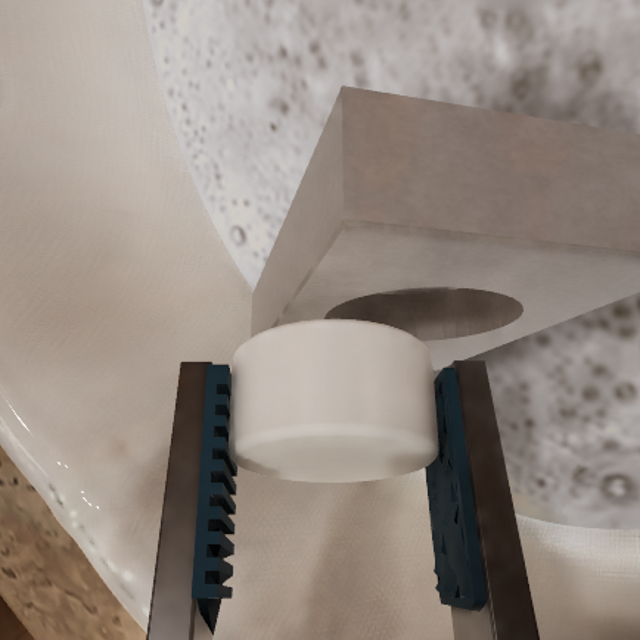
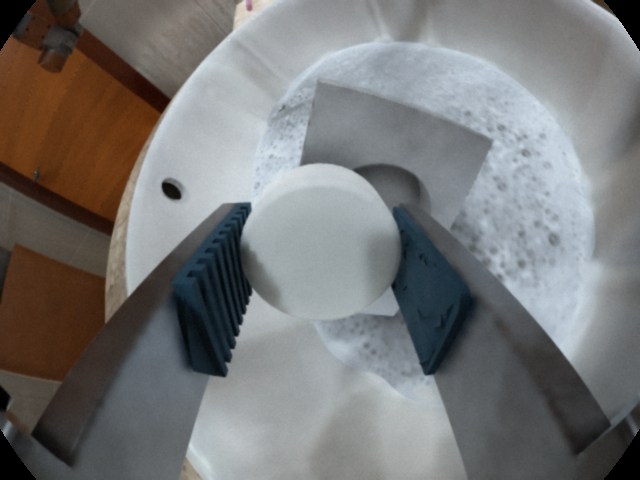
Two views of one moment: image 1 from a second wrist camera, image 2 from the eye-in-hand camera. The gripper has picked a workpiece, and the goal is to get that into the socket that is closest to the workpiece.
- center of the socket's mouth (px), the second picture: (376, 218)
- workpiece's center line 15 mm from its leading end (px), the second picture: (320, 251)
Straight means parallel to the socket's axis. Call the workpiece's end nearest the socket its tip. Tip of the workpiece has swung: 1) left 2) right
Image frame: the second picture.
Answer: 1
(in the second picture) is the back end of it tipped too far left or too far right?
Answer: right
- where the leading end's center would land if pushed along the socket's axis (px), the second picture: (321, 210)
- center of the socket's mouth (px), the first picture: (420, 319)
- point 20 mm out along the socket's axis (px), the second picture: (387, 255)
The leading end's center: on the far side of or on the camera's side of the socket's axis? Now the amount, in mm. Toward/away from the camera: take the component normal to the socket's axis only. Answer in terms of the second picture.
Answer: 6.9 mm to the camera's side
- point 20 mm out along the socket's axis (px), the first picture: (423, 410)
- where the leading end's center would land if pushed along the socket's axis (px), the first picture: (330, 314)
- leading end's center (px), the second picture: (320, 228)
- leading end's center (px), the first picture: (331, 363)
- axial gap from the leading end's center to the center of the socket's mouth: 10.7 mm
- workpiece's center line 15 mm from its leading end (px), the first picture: (332, 433)
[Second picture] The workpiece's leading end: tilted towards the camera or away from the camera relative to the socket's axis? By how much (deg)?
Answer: 12° away
